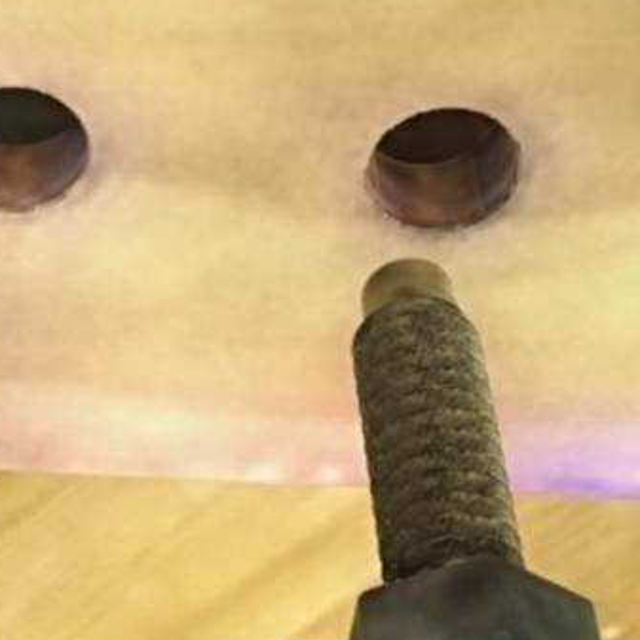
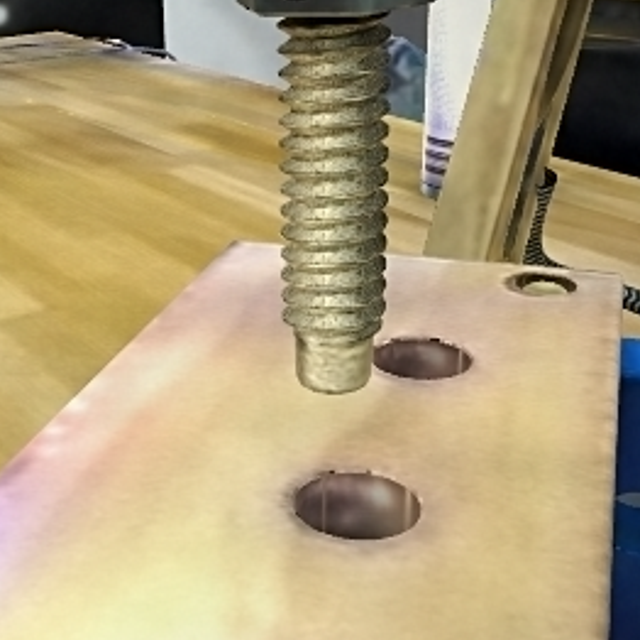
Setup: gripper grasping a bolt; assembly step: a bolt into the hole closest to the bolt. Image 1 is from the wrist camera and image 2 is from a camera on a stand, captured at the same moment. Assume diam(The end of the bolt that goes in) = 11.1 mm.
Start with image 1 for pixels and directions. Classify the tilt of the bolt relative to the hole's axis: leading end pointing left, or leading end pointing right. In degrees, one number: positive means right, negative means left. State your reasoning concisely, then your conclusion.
Leading end at (406,289)
30 mm back along its center line: (444,528)
If it were straight, that would be at (442,526)
The difference has a component of 1.7 px right
At about 12.4 px/mm, that's 1.7 / 12.4 = 0.1 mm
Its rear end leans asin(0.1 / 30) = 0° that way
Answer: 0
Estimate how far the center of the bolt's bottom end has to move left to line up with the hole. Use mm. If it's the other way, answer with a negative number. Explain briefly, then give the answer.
Leading end at (406,289), hole at (442,171)
Gap along the axis ≈ 12.9 mm
Pushed straight in, it lands at (392,202)
Its miss has a component of 54.0 px left
Scale that way ≈ 10.73 px/mm
Offset = 54.0 / 10.73 = 5.0 mm
Answer: -5.0
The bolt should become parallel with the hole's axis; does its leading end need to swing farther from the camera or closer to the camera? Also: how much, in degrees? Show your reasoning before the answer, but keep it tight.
If it were straight, the bolt would be seen about 41° from end-on
It's seen about 42° from end-on
Its rear end leans 42 - 41 = 1° farther from the camera, so its leading end points closer to the camera
Answer: Farther, 1°
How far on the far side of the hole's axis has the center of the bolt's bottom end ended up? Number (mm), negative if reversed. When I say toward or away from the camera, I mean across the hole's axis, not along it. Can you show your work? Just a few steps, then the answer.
Image 1: leading end at (406,289), hole at (442,171)
Image 2: leading end at (333,380), hole at (356,502)
Let g be the gap along the axis, d the offset away from image 1's camera, and s the offset to the right in image 1
s ≈ -5.0 mm
In image 1 it looks 9.9 mm out along the axis: 0.62 g + 0.79 d + 0.02 s = 9.9
In image 2 it looks 13.5 mm out along the axis: 0.85 g - 0.05 d - 0.53 s = 13.5
Solving: g = 12.9 mm, d = 2.5 mm
Answer: 2.5
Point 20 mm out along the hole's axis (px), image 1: (467,310)
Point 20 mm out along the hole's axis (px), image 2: (360,340)
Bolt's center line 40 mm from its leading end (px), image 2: (333,20)
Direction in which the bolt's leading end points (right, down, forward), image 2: [0.06, 0.93, 0.37]
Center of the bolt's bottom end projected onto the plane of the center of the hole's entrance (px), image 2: (331,478)
